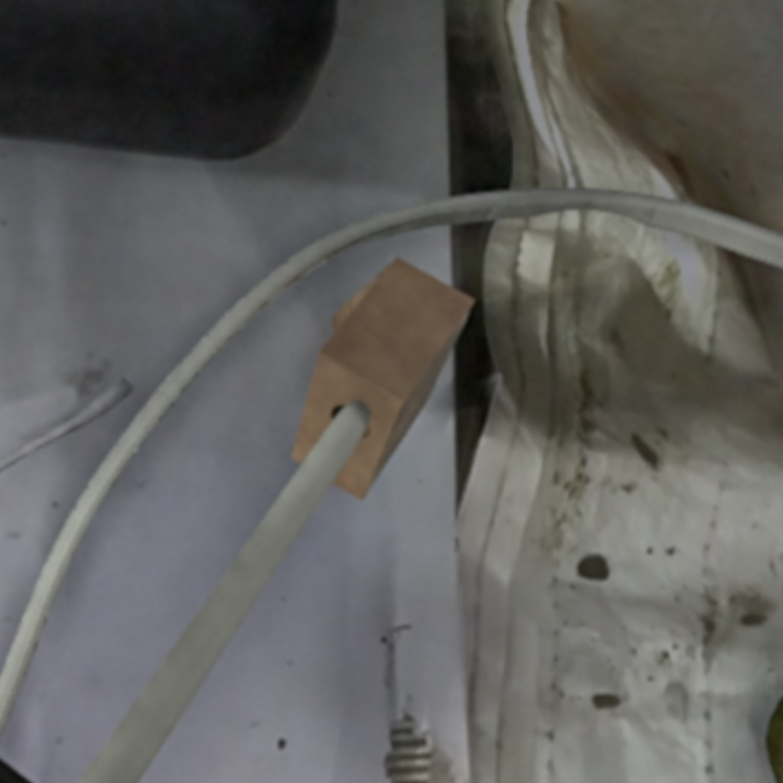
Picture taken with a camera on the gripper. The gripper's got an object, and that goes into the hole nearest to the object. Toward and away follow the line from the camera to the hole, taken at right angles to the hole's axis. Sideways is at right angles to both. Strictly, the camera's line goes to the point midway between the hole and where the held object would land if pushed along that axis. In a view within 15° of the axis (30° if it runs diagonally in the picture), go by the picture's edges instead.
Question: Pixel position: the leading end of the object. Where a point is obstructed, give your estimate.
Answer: (362, 406)
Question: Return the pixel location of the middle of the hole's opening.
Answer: (350, 422)
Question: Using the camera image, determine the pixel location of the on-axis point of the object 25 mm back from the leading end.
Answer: (313, 479)
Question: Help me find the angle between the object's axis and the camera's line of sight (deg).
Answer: 45
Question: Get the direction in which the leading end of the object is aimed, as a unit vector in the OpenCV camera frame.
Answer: [0.39, -0.57, 0.73]
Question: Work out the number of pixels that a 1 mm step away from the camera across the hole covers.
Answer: 2.4
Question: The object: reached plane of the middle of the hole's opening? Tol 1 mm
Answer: Yes
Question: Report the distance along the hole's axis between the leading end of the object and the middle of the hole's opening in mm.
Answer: 0.7 mm
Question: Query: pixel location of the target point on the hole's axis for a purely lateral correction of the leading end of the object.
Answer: (349, 424)
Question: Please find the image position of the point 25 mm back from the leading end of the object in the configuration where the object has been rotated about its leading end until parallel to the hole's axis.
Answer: (303, 487)
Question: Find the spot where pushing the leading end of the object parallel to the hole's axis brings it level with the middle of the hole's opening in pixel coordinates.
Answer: (363, 404)
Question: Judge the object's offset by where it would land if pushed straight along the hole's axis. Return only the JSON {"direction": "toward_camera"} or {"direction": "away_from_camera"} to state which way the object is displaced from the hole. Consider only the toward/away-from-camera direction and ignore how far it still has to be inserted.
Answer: {"direction": "toward_camera"}
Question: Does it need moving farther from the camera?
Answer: Yes.
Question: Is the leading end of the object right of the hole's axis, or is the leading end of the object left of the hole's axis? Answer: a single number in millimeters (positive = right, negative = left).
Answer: 0.0
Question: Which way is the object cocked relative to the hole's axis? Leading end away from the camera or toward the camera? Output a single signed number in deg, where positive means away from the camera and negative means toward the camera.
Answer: 10
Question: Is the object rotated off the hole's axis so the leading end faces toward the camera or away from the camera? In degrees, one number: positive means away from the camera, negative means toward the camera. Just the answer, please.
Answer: 10
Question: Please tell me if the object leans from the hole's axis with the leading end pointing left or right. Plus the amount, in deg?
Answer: 1 degree left
